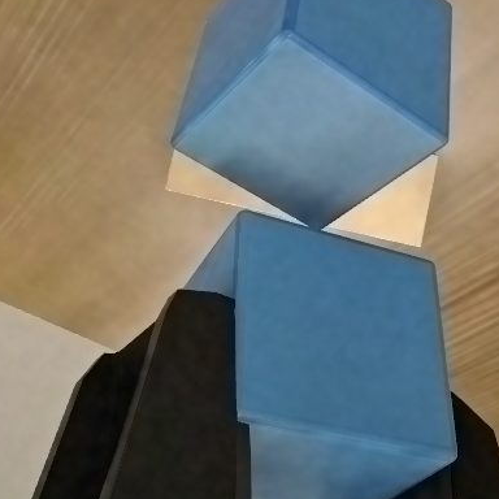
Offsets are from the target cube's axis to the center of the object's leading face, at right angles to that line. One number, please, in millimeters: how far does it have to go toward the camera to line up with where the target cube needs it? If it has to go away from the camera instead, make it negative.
+17 mm

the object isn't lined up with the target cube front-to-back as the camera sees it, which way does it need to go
forward, toward the camera

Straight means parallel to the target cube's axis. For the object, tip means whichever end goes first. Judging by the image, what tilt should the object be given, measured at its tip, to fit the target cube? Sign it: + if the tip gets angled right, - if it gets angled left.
8°

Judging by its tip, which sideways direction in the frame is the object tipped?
Left

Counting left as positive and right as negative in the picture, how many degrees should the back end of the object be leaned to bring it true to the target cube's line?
8°

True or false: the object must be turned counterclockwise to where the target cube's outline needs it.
False

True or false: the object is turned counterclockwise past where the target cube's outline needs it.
True

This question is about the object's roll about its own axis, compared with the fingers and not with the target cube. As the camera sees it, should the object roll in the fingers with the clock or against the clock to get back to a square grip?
with the clock

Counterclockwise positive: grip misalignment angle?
+11°

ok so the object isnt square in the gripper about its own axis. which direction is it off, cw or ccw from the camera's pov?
ccw
